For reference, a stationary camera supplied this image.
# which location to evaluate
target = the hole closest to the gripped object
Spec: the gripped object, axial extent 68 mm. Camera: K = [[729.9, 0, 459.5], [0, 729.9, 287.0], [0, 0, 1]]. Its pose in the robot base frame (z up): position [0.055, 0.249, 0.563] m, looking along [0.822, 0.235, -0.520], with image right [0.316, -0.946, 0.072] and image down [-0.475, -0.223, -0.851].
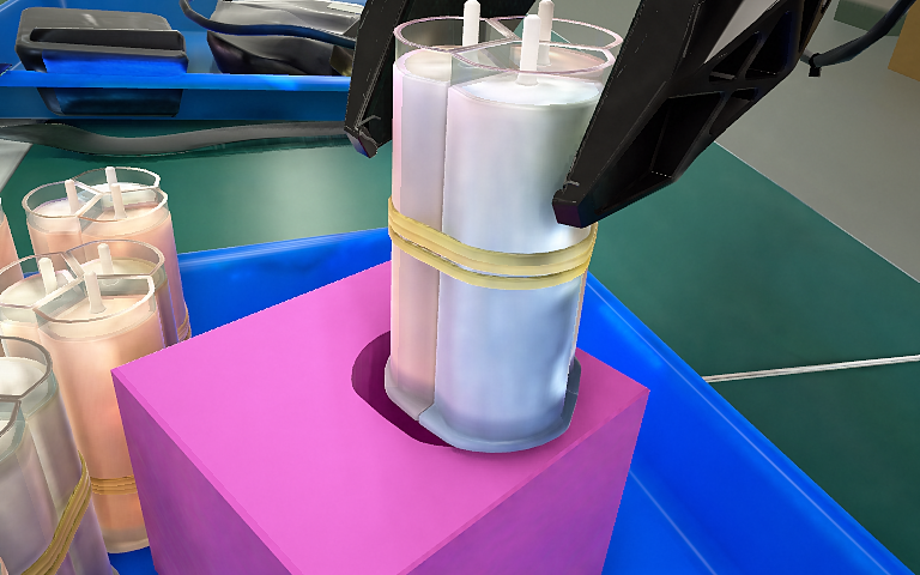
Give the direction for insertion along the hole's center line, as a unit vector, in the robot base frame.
[0.00, 0.00, -1.00]
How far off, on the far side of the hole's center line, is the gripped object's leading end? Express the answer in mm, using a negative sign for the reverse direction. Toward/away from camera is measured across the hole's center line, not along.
-2
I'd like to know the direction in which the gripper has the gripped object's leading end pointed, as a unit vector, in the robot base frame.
[0.02, -0.02, -1.00]
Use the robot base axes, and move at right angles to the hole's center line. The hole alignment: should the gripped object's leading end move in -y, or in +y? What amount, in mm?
7 mm +y
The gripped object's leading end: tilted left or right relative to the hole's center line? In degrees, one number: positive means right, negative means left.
1
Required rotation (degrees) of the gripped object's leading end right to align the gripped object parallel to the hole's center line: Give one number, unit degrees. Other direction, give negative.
-1
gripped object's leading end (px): [485, 380]
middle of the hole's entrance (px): [452, 376]
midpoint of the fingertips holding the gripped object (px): [450, 179]
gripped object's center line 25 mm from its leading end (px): [495, 268]
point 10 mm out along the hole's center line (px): [456, 334]
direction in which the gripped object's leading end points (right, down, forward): [-0.05, 0.85, 0.53]
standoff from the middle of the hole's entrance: 1 mm
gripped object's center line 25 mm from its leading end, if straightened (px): [498, 267]
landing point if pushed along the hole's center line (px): [484, 386]
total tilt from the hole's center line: 1°
